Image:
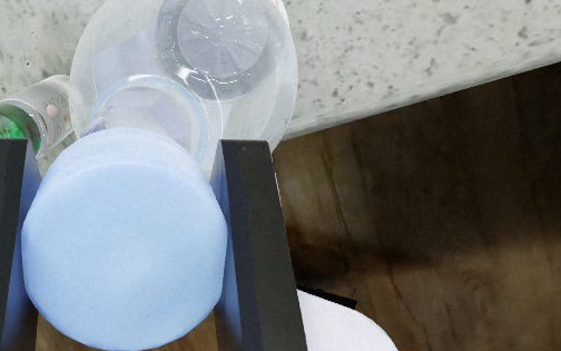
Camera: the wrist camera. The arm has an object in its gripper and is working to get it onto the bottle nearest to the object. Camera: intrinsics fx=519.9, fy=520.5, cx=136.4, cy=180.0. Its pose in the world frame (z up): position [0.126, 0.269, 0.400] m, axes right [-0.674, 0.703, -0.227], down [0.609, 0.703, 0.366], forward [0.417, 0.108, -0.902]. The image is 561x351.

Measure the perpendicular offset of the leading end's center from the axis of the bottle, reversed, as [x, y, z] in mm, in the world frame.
[4.4, -4.4, 0.0]
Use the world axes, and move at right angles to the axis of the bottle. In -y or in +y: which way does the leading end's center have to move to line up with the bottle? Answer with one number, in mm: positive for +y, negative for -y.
-4.4
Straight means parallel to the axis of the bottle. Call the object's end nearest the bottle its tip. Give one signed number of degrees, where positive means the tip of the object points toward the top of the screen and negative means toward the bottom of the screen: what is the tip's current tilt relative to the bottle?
-5
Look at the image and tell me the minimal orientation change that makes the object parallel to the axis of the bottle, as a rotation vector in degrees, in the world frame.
[7, 14, 0]
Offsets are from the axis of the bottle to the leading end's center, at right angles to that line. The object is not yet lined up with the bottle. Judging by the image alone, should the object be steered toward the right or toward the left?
Toward the left
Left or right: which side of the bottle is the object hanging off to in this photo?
right
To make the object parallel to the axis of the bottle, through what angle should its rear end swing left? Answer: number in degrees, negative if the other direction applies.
+14
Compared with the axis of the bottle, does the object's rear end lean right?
Yes
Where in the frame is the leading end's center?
(125, 214)
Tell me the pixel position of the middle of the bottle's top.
(130, 156)
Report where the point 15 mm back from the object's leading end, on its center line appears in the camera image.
(125, 251)
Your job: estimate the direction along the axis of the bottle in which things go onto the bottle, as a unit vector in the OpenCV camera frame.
[0.23, -0.37, 0.90]
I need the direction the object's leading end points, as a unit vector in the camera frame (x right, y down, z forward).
[-0.02, -0.29, 0.96]
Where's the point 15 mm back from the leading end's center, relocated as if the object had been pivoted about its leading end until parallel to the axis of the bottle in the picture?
(99, 258)
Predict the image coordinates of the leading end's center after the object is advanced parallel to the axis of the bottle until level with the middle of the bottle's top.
(157, 158)
